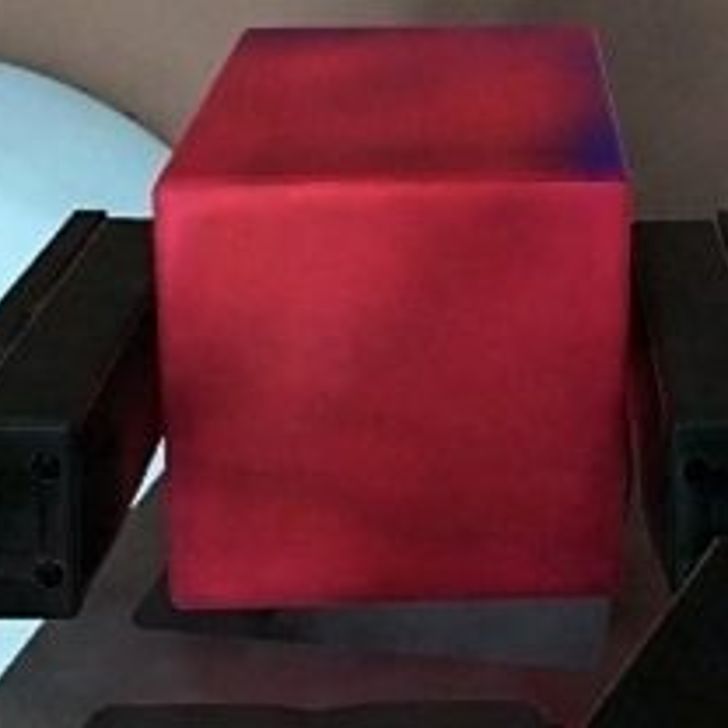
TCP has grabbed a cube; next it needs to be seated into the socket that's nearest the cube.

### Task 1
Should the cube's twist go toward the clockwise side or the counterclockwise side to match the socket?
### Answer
clockwise
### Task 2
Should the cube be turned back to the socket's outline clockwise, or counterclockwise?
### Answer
clockwise
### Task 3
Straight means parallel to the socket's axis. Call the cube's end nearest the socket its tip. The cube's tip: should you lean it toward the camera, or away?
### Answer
toward
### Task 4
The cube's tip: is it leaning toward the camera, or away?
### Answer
away
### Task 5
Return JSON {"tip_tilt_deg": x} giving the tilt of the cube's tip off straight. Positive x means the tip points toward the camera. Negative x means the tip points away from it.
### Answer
{"tip_tilt_deg": -4.4}
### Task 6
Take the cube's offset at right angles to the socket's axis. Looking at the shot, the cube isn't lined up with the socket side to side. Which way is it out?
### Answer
Left
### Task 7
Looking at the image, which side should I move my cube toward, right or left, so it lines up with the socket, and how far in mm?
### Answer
Right, 1.0 mm
